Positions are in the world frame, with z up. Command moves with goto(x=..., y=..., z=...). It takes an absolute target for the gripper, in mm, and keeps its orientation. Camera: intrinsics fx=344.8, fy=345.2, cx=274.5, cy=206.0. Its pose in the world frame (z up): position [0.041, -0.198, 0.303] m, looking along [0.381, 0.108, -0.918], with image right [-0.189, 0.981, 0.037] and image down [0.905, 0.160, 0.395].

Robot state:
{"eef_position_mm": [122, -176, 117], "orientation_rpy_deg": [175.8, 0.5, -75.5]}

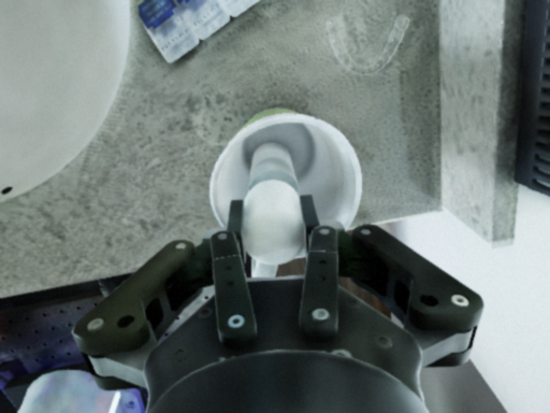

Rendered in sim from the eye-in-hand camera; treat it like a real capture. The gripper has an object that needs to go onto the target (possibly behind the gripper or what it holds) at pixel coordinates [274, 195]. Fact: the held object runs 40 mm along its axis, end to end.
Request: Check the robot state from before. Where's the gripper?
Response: [122, -176, 117]

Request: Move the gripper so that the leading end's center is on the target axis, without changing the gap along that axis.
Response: goto(x=122, y=-174, z=117)
